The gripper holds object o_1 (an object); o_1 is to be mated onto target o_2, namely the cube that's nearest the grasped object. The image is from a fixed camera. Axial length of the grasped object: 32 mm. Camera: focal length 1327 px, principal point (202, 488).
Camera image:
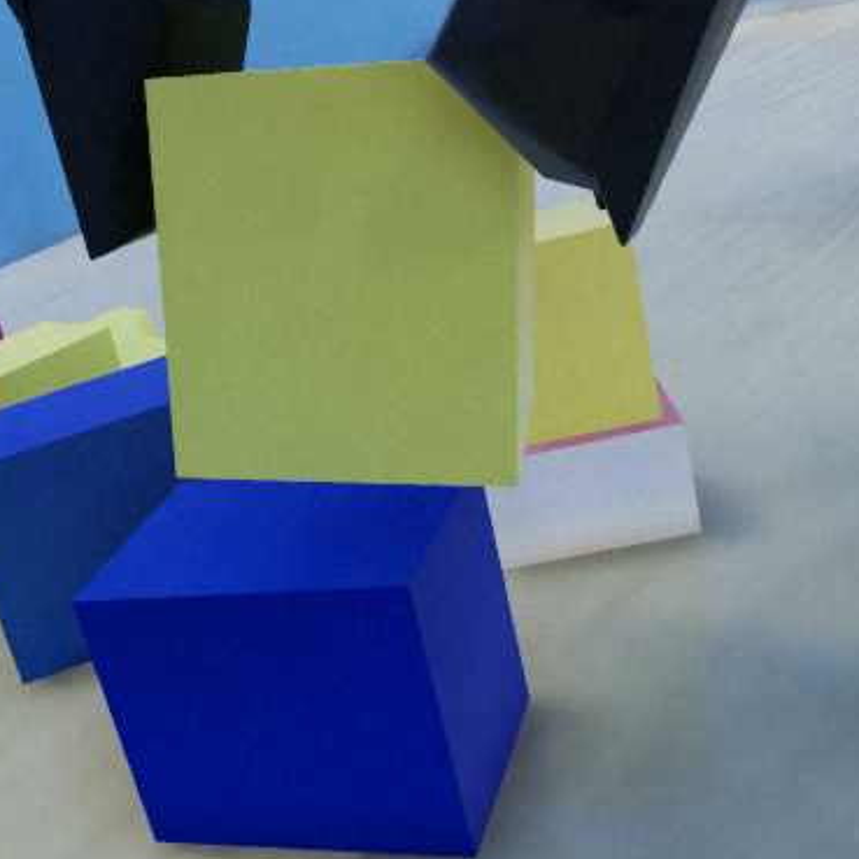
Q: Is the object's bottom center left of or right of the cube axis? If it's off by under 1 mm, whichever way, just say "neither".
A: right
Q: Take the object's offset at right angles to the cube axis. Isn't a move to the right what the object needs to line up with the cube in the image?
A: No
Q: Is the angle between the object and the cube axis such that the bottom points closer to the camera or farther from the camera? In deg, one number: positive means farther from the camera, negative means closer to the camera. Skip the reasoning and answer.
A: -4
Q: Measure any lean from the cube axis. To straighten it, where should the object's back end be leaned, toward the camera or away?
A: It should be leaned toward the camera.
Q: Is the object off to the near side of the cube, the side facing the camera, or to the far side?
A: near
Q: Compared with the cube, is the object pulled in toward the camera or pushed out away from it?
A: Pulled in
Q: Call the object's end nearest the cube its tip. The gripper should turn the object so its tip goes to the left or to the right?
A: So the tip goes to the right.
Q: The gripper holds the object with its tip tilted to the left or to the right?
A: The tip is tilted to the left.
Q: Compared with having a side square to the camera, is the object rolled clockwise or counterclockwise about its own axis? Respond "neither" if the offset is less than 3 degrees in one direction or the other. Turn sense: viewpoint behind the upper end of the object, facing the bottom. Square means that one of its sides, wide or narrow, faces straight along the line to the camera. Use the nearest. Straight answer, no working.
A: clockwise
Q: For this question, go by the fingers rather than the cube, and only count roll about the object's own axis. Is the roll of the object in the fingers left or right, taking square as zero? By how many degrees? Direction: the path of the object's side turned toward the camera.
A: 6 degrees right
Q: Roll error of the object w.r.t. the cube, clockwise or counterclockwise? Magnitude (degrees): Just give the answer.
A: 9 degrees counterclockwise
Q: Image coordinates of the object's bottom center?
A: (368, 434)
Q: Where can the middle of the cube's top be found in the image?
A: (278, 527)
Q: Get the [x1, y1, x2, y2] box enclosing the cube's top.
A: [69, 455, 478, 602]
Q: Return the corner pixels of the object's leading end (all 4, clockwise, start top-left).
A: (256, 394), (534, 396), (517, 487), (175, 478)
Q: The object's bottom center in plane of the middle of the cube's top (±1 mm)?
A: no
